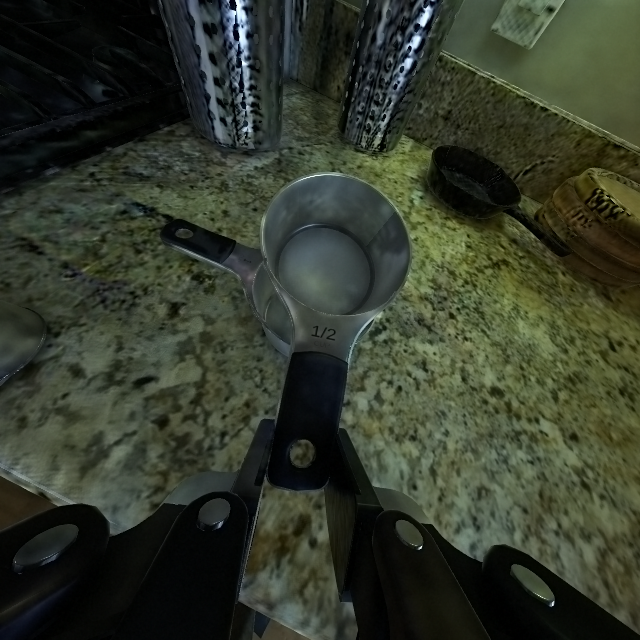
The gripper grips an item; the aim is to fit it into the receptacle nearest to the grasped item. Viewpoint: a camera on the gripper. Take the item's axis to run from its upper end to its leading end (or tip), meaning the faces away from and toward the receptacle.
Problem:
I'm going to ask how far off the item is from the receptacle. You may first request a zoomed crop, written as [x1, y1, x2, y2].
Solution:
[180, 150, 460, 430]
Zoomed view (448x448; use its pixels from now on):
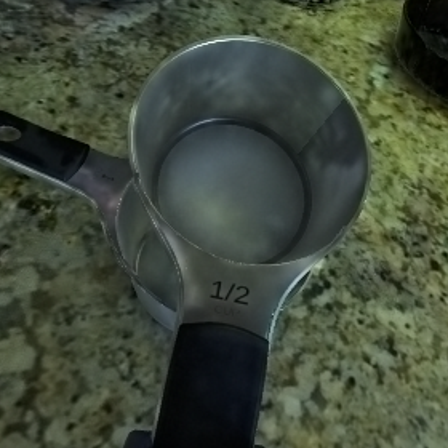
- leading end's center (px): [233, 194]
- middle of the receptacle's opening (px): [221, 223]
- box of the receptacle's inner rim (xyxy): [117, 148, 314, 318]
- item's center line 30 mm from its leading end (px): [253, 154]
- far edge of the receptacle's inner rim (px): [246, 156]
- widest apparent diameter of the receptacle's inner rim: 201 px
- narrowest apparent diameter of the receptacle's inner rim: 166 px
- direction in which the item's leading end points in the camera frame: [-0.17, 0.15, 0.97]
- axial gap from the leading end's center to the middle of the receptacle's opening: 12.2 mm
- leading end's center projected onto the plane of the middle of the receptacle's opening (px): [226, 212]
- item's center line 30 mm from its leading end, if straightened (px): [256, 131]

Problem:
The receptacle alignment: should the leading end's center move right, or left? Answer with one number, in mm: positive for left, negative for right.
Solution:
0.4

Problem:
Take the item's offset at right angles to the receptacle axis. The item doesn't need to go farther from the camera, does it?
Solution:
No, it doesn't.

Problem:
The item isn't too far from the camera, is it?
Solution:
Yes, it is.

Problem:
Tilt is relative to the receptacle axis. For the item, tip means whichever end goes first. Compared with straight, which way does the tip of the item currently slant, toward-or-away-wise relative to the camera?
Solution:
Away from the camera

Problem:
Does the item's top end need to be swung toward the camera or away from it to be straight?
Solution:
The top end needs to be swung away from the camera.
